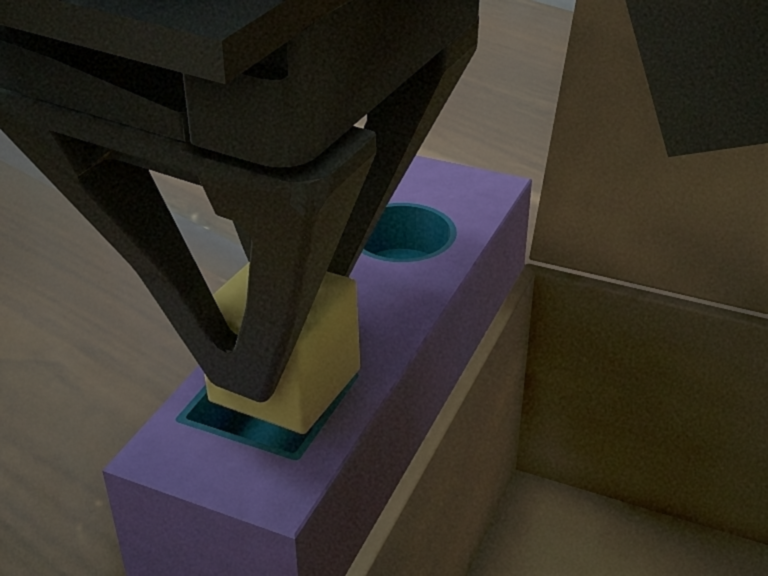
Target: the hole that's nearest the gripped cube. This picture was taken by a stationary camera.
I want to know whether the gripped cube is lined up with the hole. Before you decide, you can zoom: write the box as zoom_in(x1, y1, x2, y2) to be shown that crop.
zoom_in(130, 210, 440, 520)
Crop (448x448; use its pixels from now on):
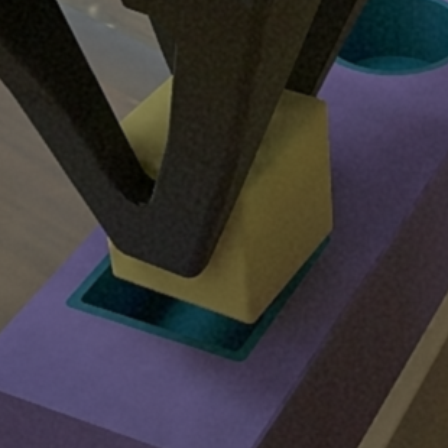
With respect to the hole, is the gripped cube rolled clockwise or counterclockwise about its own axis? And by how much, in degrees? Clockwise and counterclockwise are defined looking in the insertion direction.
clockwise, 4°
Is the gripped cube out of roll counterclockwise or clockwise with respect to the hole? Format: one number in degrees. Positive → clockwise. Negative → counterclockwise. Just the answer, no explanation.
4
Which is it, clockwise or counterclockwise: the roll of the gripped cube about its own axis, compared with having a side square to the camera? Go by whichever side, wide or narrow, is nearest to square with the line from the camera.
clockwise
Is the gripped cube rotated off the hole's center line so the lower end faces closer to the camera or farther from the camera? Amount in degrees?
closer, 1°
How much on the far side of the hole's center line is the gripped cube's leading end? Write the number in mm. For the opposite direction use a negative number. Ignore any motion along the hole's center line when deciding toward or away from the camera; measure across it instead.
-0.6
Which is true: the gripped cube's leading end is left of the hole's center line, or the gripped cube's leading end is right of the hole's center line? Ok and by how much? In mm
right, 4.0 mm
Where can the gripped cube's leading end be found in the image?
[225, 253]
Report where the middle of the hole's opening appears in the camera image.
[201, 269]
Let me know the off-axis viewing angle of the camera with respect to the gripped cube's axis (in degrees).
50°
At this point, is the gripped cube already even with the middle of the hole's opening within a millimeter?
no
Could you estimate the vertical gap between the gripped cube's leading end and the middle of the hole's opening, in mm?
3.6 mm
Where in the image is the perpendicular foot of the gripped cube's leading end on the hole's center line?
[199, 253]
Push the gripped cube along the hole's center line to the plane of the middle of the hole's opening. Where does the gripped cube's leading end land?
[226, 269]
